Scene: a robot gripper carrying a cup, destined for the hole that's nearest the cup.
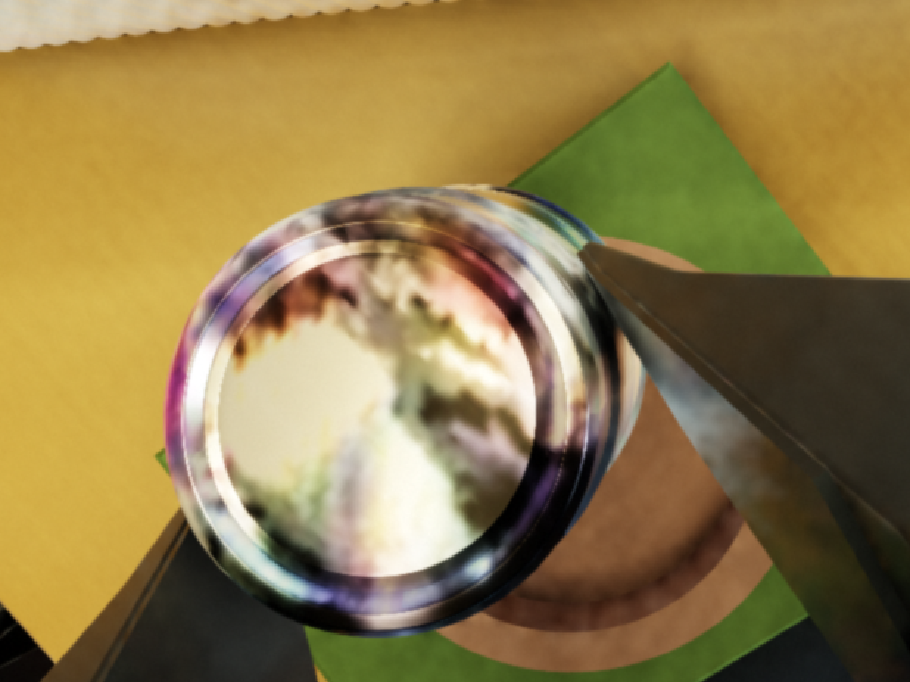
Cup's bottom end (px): [461, 361]
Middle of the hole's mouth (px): [565, 460]
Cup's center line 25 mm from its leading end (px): [437, 373]
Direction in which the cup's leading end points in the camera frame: [0.21, 0.02, 0.98]
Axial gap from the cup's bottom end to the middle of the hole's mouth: 8.7 mm

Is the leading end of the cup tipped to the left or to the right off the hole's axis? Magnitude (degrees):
4.5° right

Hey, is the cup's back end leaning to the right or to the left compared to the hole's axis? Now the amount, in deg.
4.5° left

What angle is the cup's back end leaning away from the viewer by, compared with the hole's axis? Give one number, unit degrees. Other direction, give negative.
-7.6

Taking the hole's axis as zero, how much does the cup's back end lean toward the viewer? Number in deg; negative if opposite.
7.6

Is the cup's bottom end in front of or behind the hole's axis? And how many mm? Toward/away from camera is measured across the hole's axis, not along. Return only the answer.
18.4 mm in front

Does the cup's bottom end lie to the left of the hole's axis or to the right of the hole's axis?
Left

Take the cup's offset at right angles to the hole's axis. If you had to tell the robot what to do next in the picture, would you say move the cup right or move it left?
I'd say move it right.
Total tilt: 8.8°
